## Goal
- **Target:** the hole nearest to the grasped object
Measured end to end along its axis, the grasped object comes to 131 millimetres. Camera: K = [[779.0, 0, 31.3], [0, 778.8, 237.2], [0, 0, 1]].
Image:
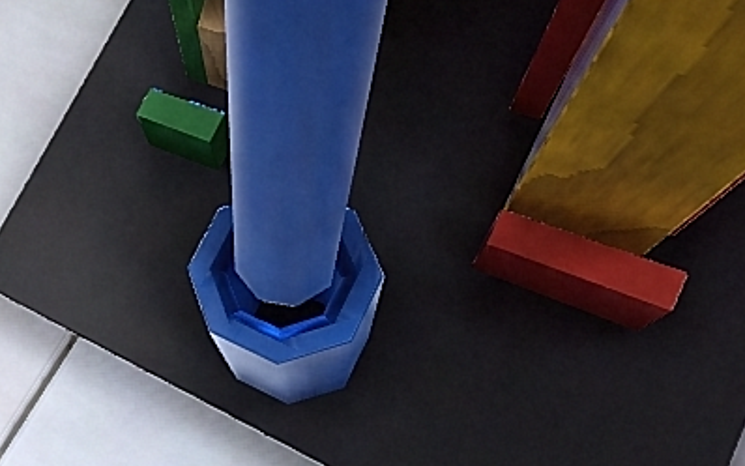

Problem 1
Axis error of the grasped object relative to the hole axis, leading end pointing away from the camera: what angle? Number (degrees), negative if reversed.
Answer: -9.5
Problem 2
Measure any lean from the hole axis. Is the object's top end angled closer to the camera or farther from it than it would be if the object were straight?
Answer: It's angled farther from the camera.
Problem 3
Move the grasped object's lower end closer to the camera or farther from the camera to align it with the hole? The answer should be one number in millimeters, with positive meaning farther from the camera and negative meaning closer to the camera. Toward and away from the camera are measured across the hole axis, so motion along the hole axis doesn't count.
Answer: +0.8
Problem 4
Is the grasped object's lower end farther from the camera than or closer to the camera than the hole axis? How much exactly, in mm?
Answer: closer, 0.8 mm
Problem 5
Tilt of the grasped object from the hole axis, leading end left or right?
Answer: left
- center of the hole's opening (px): (281, 270)
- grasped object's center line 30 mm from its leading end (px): (299, 83)
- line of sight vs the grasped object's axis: 26.4°
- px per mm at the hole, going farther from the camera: 9.3
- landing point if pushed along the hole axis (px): (284, 277)
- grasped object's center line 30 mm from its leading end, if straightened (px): (265, 151)
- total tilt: 11.0°
